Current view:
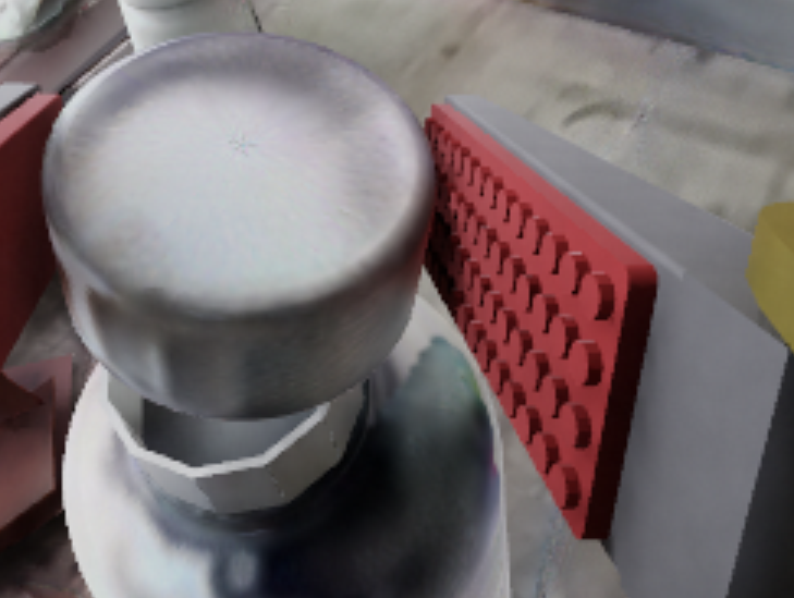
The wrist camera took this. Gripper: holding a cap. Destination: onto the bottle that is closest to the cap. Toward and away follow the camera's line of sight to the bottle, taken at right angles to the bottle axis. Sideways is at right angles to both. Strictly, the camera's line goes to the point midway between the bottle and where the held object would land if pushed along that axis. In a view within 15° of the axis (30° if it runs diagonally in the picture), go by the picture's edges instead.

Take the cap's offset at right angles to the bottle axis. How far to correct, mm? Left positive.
8.7 mm

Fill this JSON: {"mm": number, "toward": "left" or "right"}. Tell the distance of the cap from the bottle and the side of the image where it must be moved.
{"mm": 8.7, "toward": "left"}

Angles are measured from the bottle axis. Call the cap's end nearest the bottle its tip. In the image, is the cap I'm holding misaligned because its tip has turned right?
No

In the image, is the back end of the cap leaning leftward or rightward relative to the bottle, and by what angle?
Rightward, 14°

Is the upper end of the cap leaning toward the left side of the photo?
No

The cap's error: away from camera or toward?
Toward the camera.

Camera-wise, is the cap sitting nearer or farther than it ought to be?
nearer
